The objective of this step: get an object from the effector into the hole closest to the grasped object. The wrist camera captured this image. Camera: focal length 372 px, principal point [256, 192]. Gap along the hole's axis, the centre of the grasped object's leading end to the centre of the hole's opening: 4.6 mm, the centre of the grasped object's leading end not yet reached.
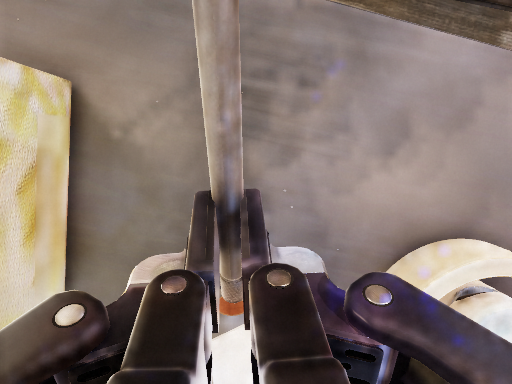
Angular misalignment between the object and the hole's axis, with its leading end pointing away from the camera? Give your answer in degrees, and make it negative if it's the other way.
22
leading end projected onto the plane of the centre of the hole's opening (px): [234, 304]
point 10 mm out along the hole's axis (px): [231, 281]
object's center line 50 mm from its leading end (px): [228, 197]

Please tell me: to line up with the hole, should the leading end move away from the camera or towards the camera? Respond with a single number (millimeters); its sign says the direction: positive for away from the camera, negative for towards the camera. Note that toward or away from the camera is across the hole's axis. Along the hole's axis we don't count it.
0.3
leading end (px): [233, 294]

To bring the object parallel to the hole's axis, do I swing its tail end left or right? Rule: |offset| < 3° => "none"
none
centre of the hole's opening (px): [233, 304]
